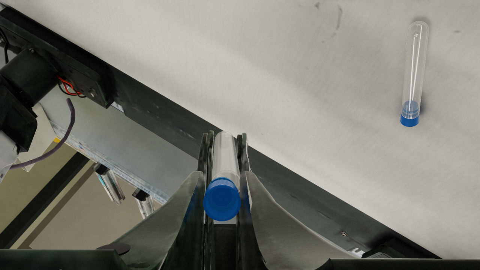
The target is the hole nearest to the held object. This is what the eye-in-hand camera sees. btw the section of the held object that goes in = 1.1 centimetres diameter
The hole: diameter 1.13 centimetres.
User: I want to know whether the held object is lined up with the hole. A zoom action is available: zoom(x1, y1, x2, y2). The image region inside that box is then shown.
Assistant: zoom(170, 150, 270, 250)
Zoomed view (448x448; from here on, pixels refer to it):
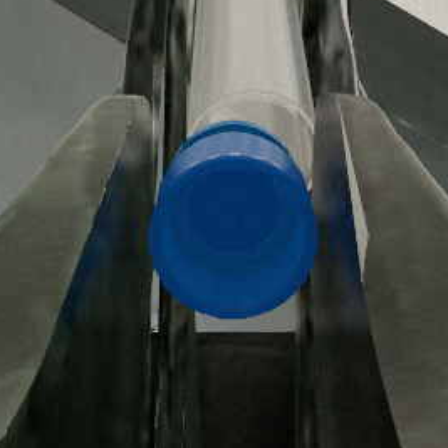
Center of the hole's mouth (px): (253, 155)
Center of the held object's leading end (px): (233, 178)
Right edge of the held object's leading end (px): (297, 175)
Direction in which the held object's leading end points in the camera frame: [-0.05, -0.13, 0.99]
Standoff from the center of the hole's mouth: 5 mm
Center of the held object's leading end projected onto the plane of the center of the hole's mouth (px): (233, 158)

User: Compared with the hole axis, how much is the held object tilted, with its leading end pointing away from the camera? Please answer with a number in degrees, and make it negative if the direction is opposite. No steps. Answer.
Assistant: 6

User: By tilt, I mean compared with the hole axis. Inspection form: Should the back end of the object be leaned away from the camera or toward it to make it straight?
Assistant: The back end should be leaned 6° away from the camera.

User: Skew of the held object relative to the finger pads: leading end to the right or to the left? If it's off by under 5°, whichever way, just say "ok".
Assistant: ok

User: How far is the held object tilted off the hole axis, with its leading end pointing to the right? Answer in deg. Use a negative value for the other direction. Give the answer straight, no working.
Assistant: 0
